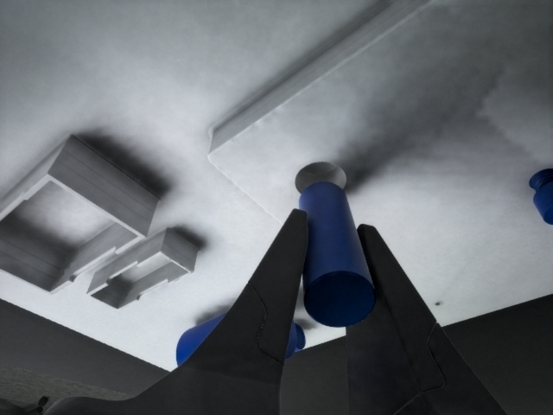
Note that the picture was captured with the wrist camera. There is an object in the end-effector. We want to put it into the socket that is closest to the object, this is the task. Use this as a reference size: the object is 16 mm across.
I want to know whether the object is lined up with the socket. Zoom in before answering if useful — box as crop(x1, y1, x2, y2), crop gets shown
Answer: crop(200, 80, 480, 360)
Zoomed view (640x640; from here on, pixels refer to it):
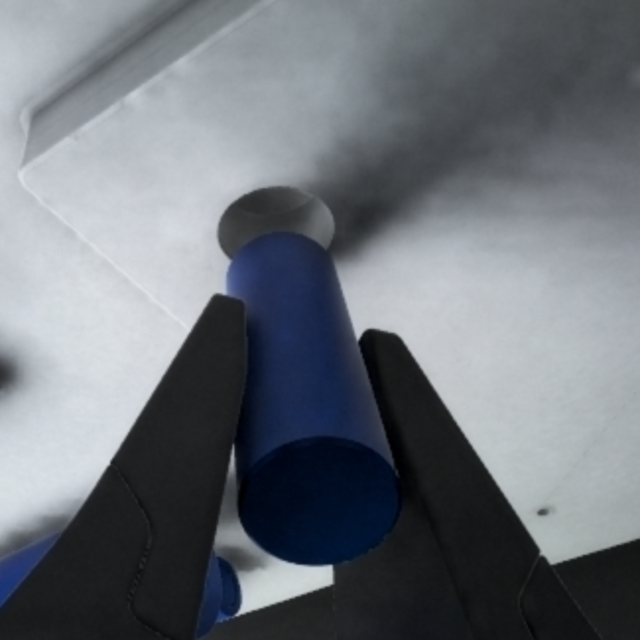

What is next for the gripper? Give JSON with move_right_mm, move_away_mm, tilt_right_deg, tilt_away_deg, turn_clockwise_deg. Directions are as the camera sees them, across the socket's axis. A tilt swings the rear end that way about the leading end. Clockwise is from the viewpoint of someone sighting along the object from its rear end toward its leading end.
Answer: {"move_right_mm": -0.1, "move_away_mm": -4.0, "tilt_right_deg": -2, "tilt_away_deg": 18, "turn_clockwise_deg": 0}

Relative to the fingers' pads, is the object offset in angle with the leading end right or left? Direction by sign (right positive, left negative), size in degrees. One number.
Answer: 0

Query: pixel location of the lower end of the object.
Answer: (280, 281)

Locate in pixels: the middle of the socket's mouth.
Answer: (275, 232)

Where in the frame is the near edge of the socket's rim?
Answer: (271, 187)

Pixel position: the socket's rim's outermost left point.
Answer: (218, 237)

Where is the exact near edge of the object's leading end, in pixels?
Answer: (275, 230)

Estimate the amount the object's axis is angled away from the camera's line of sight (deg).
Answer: 27

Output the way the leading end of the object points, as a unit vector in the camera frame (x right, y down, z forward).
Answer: [0.03, -0.45, 0.89]

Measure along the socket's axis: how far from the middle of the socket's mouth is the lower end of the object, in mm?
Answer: 6.1 mm

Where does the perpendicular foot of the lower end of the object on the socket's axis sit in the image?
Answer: (278, 261)

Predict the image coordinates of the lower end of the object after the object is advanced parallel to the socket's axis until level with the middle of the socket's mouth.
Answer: (278, 252)
